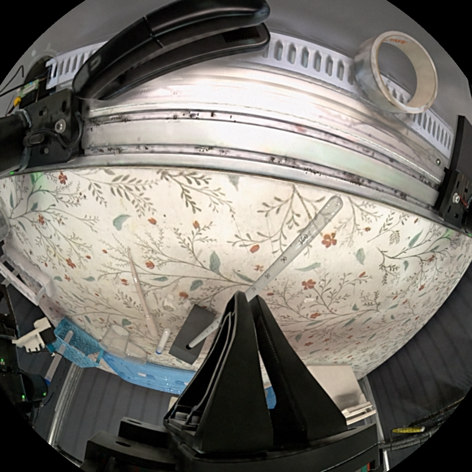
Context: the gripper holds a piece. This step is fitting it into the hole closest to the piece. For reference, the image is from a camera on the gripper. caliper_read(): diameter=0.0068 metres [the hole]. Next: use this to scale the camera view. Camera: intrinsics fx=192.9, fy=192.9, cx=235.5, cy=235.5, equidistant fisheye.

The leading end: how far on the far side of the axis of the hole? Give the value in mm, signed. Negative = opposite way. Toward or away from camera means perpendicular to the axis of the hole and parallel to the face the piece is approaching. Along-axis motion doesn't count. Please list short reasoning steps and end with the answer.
Leading end at [190, 345], hole at [188, 347]
Gap along the axis ≈ 0.2 mm
Pushed straight in, it lands at [190, 345]
Its miss has a component of 2.4 px away from the camera
Scale that way ≈ 0.77 px/mm
Offset = 2.4 / 0.77 = 3.1 mm
Answer: 3.1
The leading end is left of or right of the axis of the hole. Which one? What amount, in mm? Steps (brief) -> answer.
Leading end at [190, 345], hole at [188, 347]
Gap along the axis ≈ 0.2 mm
Pushed straight in, it lands at [190, 345]
Its miss has a component of 1.0 px right
Scale that way ≈ 0.93 px/mm
Offset = 1.0 / 0.93 = 1.1 mm
Answer: 1.1 mm right
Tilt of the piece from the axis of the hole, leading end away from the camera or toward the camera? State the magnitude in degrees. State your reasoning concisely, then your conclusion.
If it were straight, the piece would be seen about 27° from end-on
It's seen about 17° from end-on
Its tail end leans 27 - 17 = 10° toward the camera, so its leading end points away from the camera
Answer: 10° away
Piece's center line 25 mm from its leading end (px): [196, 340]
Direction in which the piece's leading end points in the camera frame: [-0.42, 0.66, 0.63]
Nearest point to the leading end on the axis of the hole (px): [188, 347]
